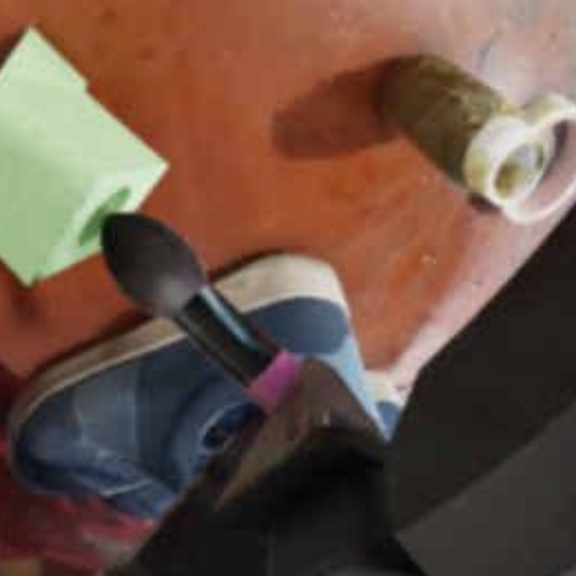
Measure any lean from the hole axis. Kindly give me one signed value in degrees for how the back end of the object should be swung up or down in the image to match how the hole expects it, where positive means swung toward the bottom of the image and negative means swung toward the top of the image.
-4°
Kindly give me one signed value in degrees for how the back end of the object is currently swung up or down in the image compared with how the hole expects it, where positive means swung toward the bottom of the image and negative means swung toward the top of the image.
+4°
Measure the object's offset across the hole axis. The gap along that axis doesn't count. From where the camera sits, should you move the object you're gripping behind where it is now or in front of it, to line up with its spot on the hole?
Behind
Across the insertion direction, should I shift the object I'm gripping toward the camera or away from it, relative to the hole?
I should shift it away from the camera.
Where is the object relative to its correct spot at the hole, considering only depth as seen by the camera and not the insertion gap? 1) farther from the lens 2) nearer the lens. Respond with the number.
2
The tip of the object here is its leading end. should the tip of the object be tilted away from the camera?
no
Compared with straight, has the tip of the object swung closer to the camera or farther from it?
farther
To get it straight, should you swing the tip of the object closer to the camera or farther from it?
closer
